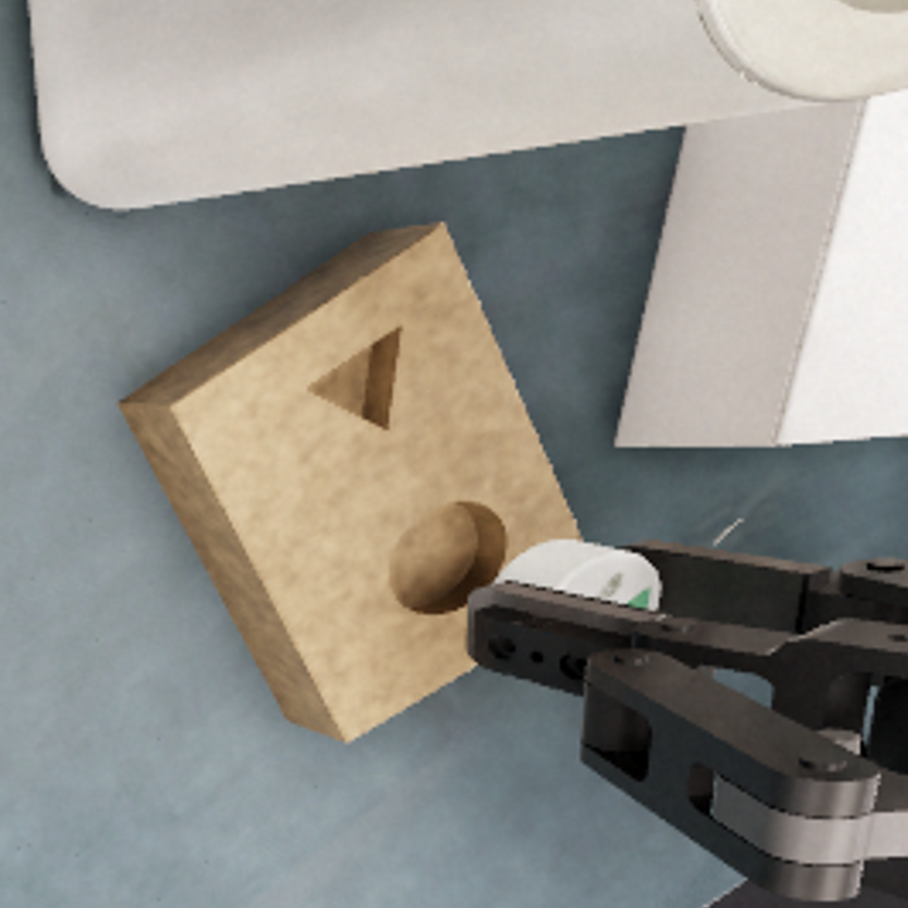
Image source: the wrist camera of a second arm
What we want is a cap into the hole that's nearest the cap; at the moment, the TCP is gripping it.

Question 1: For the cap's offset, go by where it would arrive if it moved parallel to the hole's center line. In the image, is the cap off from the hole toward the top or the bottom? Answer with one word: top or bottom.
bottom
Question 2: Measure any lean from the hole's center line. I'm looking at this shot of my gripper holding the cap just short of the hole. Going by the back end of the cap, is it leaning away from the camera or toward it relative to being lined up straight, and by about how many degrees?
Away from the camera, 4°
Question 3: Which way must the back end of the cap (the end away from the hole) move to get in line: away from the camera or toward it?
Toward it
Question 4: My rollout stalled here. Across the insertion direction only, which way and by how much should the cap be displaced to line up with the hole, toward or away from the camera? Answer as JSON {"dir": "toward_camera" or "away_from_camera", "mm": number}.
{"dir": "away_from_camera", "mm": 5}
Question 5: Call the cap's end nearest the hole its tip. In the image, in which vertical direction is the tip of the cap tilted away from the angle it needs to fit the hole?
Up
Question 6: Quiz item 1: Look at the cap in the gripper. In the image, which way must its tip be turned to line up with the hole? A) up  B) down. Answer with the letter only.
B
